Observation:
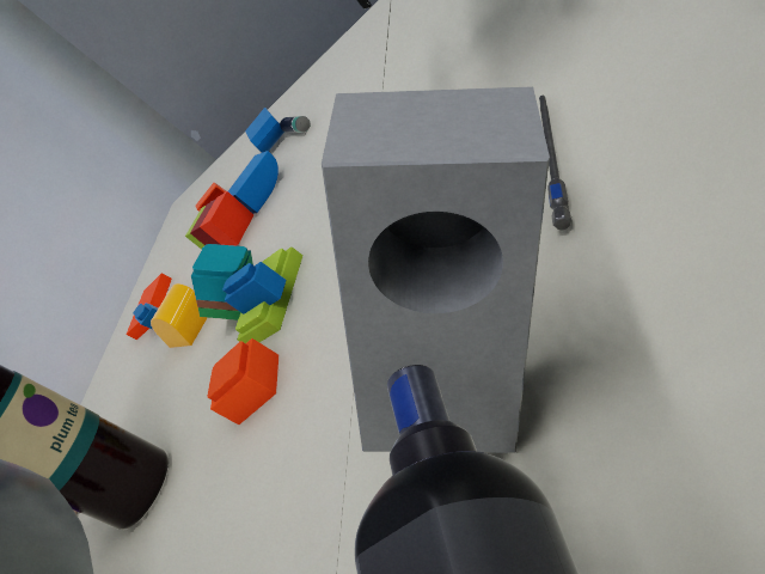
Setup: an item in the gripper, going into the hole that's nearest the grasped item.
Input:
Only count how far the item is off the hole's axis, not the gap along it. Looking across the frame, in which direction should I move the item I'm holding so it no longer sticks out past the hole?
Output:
To the right.
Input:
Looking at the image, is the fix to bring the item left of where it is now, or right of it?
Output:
The fix is to bring it right.
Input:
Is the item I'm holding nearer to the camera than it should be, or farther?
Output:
It's farther than it should be.
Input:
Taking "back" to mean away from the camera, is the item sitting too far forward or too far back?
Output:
too far back
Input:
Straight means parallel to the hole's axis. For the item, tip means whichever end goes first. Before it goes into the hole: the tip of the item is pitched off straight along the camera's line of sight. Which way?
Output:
Toward the lens
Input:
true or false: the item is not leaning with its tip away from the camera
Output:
true
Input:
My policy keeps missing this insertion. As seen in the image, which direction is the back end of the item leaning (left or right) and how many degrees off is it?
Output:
Right, 14 degrees
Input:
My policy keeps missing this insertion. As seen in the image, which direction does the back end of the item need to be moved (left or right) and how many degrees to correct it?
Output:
Left, 14 degrees
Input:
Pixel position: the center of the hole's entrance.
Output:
x=435, y=265
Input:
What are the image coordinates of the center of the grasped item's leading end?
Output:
x=410, y=379
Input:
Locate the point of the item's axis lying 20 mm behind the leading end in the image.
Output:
x=435, y=464
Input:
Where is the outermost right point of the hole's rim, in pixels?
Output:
x=503, y=266
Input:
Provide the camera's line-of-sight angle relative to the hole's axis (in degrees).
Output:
41
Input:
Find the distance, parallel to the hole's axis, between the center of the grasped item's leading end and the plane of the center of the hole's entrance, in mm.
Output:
35 mm
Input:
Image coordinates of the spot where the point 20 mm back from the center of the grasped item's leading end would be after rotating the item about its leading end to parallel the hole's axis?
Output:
x=408, y=462
